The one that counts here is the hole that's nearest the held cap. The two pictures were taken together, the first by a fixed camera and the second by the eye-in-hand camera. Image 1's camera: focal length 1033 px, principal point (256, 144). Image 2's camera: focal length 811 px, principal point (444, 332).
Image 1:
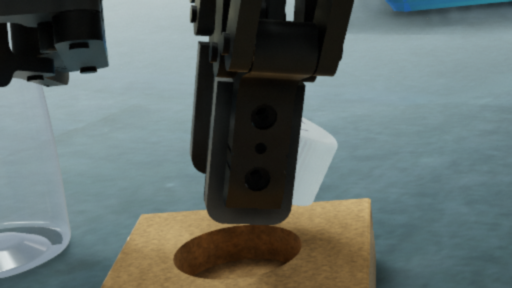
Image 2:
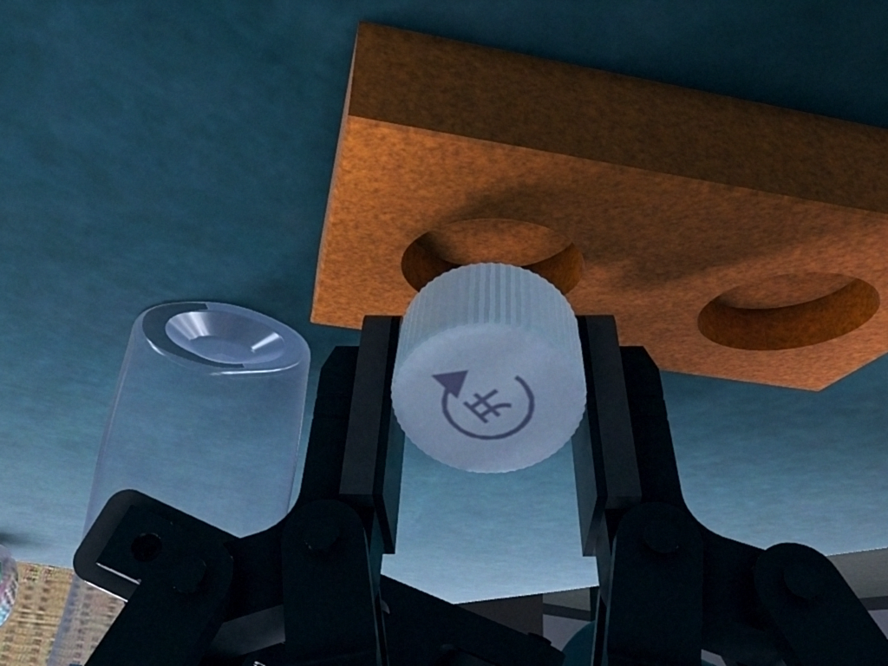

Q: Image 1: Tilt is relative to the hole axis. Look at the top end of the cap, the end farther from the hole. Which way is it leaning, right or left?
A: Right
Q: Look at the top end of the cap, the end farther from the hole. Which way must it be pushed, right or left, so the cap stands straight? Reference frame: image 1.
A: Left
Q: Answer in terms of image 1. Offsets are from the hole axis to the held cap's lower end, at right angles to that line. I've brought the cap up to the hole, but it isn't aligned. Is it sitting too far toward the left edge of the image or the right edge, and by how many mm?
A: The right edge, 9 mm
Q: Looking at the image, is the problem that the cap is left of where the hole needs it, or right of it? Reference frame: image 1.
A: It's right of it.
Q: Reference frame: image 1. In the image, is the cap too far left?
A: No
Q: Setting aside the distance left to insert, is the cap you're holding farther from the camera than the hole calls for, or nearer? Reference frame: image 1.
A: Farther
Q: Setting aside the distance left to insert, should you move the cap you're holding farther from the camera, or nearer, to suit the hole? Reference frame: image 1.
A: Nearer
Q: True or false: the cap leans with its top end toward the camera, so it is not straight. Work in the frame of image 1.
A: False
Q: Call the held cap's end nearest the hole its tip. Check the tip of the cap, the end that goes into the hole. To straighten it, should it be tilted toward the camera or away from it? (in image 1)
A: Away from it
